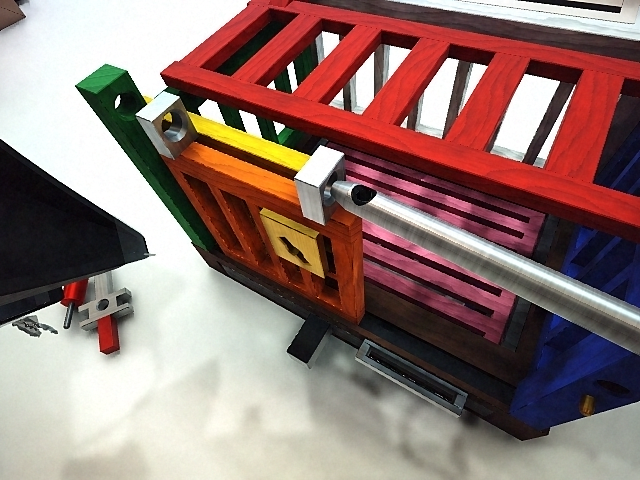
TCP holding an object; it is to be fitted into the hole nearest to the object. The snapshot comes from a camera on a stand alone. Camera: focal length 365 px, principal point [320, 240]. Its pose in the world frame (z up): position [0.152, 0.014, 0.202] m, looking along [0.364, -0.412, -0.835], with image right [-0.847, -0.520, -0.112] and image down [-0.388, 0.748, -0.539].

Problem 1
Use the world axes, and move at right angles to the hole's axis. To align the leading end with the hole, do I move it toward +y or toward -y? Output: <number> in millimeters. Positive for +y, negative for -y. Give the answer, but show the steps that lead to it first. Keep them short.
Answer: Move toward the bottom of the picture ≈ -0.1 mm, along [0.00, 0.81, -0.58]
Move further from the camera ≈ 2.4 mm, along [-0.01, -0.58, -0.81]
y: -0.1 × 0.81 + 2.4 × -0.58 = -1.5 mm
So: -1.5

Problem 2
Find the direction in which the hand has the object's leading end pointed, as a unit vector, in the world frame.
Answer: [0.99, -0.11, -0.05]

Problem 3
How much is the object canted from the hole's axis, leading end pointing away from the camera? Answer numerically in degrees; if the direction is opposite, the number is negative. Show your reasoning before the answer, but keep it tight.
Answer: If it were straight, the object would be seen about 67° from end-on
It's seen about 62° from end-on
Its back end leans 67 - 62 = 5° nearer to the camera, so its leading end points further from the camera
So: +5

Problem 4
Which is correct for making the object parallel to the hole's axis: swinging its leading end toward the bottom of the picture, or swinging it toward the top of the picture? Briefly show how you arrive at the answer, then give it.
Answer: Leading end at [334, 187]
50 mm back along its center line: [520, 275]
If it were straight, that would be at [525, 261]
The difference has a component of 14.6 px toward the bottom of the picture
At about 4.6 px/mm, that's 14.6 / 4.6 = 3.2 mm
Its back end leans asin(3.2 / 50) = 4° that way, so its leading end points toward the top of the picture
So: down

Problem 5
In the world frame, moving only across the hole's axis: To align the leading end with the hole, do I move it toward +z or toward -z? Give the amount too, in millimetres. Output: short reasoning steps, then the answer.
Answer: Move toward the bottom of the picture ≈ -0.1 mm, along [0.00, 0.81, -0.58]
Move further from the camera ≈ 2.4 mm, along [-0.01, -0.58, -0.81]
z: -0.1 × -0.58 + 2.4 × -0.81 = -1.9 mm
So: -z, 1.9 mm

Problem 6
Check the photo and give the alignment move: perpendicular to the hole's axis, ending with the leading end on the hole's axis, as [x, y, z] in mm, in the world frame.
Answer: [0.0, -1.5, -1.9]

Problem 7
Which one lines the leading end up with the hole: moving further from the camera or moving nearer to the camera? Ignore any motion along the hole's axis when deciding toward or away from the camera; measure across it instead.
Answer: further
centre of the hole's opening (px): [333, 187]
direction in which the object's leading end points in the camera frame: [-0.78, -0.44, 0.45]
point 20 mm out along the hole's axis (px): [399, 212]
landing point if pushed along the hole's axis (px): [330, 186]
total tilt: 7°
